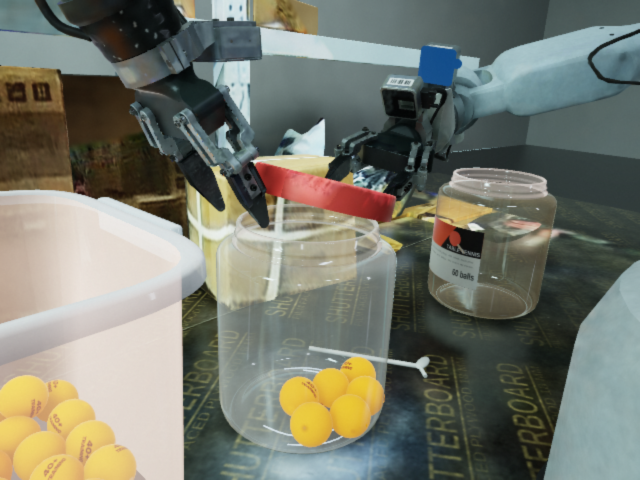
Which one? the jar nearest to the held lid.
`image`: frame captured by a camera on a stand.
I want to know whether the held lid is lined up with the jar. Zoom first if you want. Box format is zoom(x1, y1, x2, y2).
zoom(140, 30, 510, 400)
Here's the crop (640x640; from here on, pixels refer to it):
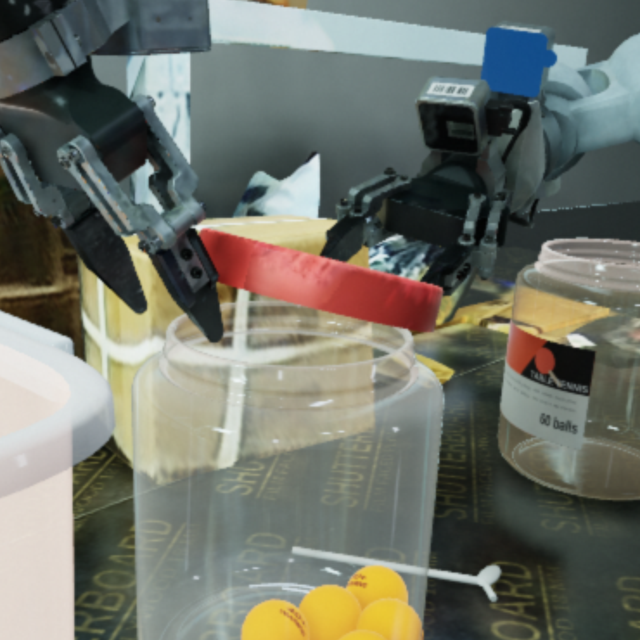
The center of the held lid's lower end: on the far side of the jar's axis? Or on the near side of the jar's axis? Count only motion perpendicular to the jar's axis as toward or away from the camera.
Near side
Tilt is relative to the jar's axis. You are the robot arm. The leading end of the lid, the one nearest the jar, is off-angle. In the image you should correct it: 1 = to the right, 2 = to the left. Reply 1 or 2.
1
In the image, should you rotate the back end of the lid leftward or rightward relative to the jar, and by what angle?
Leftward, 12°
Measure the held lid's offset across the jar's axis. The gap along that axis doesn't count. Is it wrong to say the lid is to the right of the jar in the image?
No
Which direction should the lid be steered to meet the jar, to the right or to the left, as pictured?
It should be steered to the left.
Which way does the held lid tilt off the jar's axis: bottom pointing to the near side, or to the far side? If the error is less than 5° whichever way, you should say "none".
Near side
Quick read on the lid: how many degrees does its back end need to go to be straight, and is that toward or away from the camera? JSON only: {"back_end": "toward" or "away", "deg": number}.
{"back_end": "toward", "deg": 11}
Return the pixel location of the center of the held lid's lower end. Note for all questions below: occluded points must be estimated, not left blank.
[312, 300]
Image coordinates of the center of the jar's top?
[290, 329]
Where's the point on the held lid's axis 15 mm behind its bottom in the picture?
[319, 272]
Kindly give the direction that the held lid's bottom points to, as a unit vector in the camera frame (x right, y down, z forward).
[-0.24, 0.96, 0.12]
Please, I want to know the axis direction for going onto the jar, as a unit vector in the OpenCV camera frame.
[-0.04, 0.95, 0.31]
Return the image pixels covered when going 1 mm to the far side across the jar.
0.5
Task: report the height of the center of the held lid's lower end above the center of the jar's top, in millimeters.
25.5 mm
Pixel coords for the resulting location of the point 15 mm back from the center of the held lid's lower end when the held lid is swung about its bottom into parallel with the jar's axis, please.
[313, 271]
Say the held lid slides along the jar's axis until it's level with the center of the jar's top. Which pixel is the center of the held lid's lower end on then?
[310, 347]
